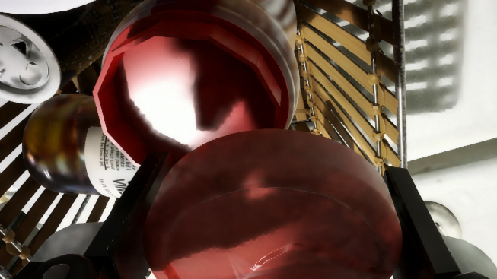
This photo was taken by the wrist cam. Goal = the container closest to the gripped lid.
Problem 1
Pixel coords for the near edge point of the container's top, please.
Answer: (201, 35)

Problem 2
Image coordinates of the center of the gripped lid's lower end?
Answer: (275, 222)

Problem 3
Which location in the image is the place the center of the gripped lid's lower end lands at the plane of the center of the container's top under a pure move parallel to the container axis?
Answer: (279, 163)

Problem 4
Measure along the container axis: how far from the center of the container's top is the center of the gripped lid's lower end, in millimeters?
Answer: 25.2 mm

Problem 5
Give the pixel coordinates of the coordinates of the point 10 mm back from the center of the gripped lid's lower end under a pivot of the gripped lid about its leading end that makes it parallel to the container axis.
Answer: (273, 253)

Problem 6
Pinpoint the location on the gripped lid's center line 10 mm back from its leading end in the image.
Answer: (274, 253)

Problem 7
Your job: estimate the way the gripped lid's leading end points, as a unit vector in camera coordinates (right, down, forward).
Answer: [-0.01, -0.54, 0.84]

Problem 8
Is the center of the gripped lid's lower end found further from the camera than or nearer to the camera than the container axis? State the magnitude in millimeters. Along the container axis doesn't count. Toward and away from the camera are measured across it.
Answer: Further, 9.2 mm

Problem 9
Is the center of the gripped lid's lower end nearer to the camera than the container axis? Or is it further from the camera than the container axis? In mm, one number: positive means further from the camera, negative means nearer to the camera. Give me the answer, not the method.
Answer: +9.2

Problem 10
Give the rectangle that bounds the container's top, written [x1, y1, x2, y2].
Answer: [94, 31, 280, 186]

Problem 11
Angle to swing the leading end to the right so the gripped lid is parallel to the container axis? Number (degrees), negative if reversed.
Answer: +1

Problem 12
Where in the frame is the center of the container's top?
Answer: (189, 120)

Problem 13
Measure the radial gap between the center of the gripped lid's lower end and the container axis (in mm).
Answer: 33.3 mm
